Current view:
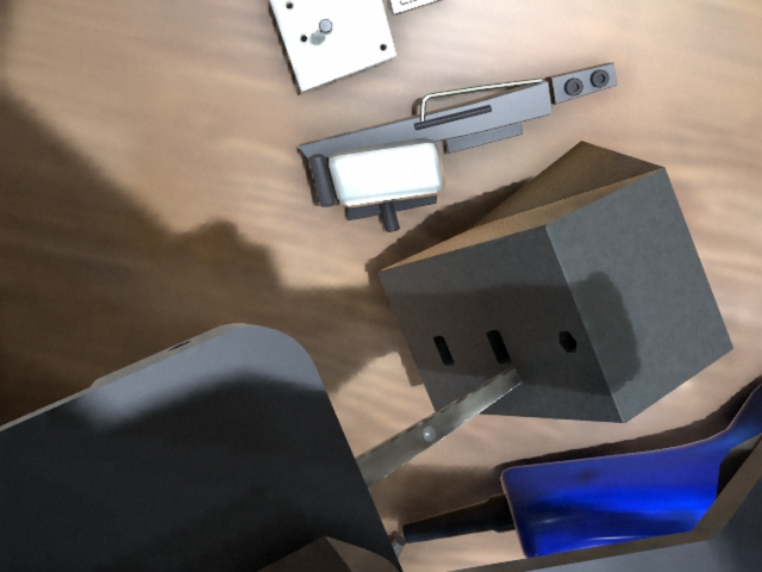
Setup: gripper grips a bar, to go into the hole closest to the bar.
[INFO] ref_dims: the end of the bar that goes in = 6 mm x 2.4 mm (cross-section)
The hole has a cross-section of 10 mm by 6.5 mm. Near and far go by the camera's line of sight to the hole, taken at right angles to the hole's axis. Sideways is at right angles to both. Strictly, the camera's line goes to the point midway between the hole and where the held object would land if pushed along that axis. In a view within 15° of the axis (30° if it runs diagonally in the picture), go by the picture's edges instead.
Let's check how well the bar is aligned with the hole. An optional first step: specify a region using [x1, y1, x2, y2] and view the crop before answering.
[420, 280, 600, 460]
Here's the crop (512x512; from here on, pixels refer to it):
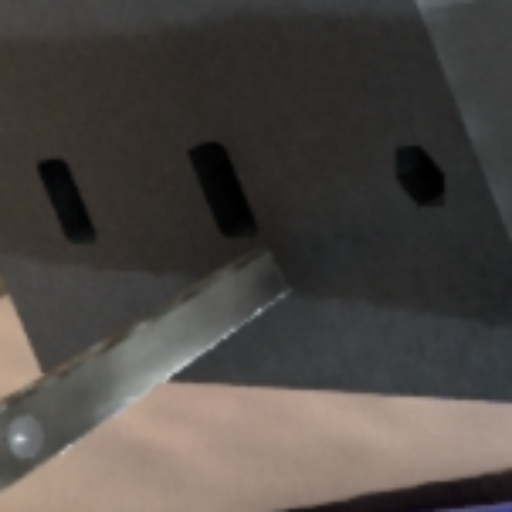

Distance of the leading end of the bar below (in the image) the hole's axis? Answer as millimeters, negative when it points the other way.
8.8

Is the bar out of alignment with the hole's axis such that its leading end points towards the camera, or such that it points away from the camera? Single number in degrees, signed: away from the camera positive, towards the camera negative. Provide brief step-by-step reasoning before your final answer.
Leading end at [276, 267]
30 mm back along its center line: [35, 417]
If it were straight, that would be at [30, 412]
The difference has a component of 1.6 px towards the camera
At about 4.92 px/mm, that's 1.6 / 4.92 = 0.3 mm
Its rear end leans asin(0.3 / 30) = 1° that way, so its leading end points away from the camera
Answer: 1

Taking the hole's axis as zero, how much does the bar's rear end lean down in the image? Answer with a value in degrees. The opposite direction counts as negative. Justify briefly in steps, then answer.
Leading end at [276, 267]
30 mm back along its center line: [35, 417]
If it were straight, that would be at [30, 412]
The difference has a component of 6.5 px down in the image
At about 11.48 px/mm, that's 6.5 / 11.48 = 0.6 mm
Its rear end leans asin(0.6 / 30) = 1° that way, so its leading end points up in the image
Answer: 1

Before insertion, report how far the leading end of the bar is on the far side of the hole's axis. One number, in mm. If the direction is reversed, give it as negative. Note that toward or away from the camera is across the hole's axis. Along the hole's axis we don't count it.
-2.9

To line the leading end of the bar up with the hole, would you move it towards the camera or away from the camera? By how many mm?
2.9 mm away

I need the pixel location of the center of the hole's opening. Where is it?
[222, 190]

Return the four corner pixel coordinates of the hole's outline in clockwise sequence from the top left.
[184, 145], [222, 141], [261, 237], [222, 238]

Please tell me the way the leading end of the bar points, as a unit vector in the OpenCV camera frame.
[0.79, -0.39, 0.47]

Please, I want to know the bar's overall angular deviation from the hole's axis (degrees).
1
